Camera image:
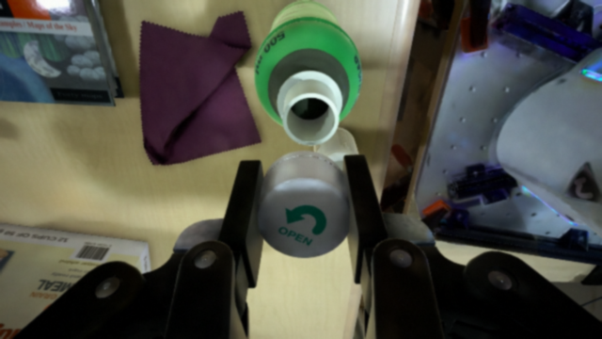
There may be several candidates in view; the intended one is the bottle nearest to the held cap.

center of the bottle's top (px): (310, 120)
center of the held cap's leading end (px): (304, 189)
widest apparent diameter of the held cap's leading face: 83 px
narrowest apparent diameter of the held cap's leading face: 73 px
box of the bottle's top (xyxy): [282, 92, 339, 145]
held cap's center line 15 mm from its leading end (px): (304, 211)
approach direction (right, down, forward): [0.00, -0.55, 0.84]
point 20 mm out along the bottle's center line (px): (312, 142)
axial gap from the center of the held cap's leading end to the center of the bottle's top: 34.3 mm
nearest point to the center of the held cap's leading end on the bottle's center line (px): (313, 161)
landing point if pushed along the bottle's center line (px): (303, 144)
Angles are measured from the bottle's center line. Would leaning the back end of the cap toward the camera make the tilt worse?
Yes
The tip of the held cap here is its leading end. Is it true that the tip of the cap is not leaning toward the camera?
Yes
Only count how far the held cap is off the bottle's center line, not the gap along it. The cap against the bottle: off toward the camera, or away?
away
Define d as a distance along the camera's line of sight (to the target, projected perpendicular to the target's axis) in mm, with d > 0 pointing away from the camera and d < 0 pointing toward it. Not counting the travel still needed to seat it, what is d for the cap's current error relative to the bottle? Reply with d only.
11.7
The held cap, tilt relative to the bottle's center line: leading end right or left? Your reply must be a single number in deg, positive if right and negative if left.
0
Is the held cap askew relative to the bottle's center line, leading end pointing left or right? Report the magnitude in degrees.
0 degrees
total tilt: 8 degrees
